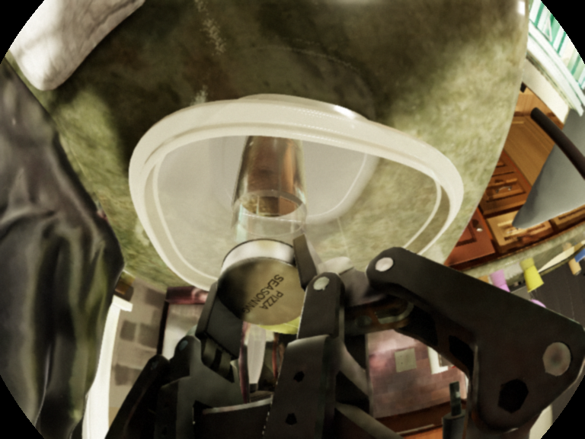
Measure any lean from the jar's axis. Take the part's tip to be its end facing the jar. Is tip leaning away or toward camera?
away
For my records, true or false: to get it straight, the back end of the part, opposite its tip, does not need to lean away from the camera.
False
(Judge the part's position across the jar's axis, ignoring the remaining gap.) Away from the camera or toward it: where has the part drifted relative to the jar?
Away from it
